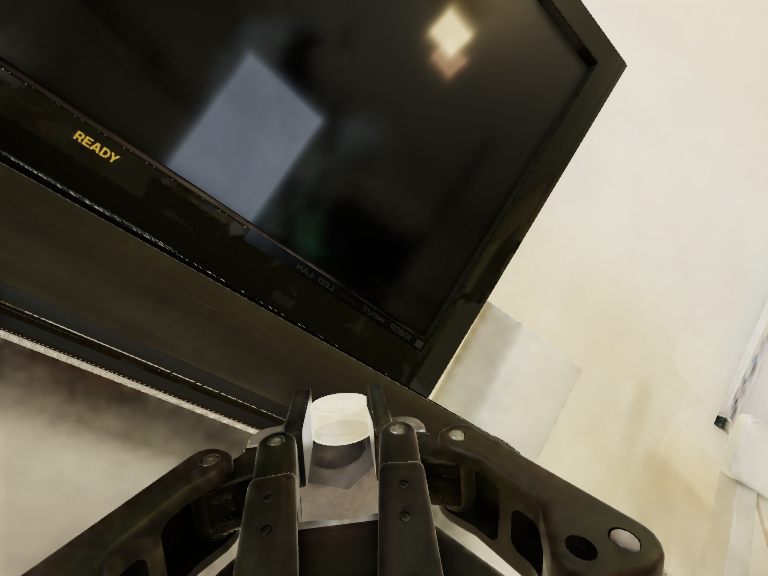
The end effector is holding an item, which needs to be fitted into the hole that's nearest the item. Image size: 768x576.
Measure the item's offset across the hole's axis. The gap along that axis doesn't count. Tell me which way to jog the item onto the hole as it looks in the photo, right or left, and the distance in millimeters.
Left, 3.3 millimeters
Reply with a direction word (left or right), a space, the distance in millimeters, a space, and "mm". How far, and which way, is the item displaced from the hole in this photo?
right 3.3 mm
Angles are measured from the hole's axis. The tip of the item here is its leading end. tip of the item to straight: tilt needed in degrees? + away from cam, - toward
+18.9°
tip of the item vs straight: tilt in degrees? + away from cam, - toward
-18.9°
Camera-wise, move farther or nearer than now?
Farther
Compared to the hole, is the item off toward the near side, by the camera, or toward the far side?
Toward the near side, 2.5 mm.
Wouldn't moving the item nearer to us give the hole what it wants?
No
